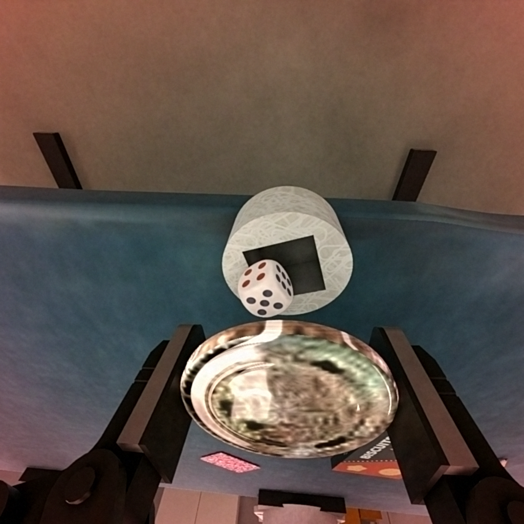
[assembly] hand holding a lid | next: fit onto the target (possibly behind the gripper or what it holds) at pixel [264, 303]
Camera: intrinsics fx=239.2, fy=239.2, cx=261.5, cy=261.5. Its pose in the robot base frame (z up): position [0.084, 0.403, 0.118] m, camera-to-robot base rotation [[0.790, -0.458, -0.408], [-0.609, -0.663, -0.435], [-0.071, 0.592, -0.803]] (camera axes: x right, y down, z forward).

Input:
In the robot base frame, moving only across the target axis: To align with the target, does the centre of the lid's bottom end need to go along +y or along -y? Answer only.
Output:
+y
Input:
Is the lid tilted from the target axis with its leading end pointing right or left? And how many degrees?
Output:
right, 1°
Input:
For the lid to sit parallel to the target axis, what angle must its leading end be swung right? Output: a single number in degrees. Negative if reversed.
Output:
-1
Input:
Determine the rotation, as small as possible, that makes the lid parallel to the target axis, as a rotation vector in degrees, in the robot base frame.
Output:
[6, -3, 0]
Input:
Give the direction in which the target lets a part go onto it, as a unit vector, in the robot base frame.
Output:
[0.00, 0.00, -1.00]
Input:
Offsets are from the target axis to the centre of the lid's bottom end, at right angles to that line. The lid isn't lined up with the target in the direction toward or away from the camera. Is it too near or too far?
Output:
Too far
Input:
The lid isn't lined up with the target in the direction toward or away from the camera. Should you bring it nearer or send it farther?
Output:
Nearer
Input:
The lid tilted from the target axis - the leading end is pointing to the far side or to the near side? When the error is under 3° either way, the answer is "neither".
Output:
far side
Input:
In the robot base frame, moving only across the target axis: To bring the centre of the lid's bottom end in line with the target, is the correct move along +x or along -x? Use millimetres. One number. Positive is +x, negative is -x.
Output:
-3.6
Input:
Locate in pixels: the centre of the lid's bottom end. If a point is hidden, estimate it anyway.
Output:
x=284, y=396
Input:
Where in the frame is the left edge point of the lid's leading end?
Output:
x=185, y=387
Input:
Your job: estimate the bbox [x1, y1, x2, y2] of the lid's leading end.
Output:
[184, 320, 393, 446]
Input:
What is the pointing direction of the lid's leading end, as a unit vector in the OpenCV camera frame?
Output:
[0.08, -0.50, 0.86]
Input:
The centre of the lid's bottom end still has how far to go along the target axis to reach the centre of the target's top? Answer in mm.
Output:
32.4 mm
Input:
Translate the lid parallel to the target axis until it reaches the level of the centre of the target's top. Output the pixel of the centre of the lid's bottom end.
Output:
x=284, y=312
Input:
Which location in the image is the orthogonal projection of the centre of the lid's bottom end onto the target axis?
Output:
x=257, y=386
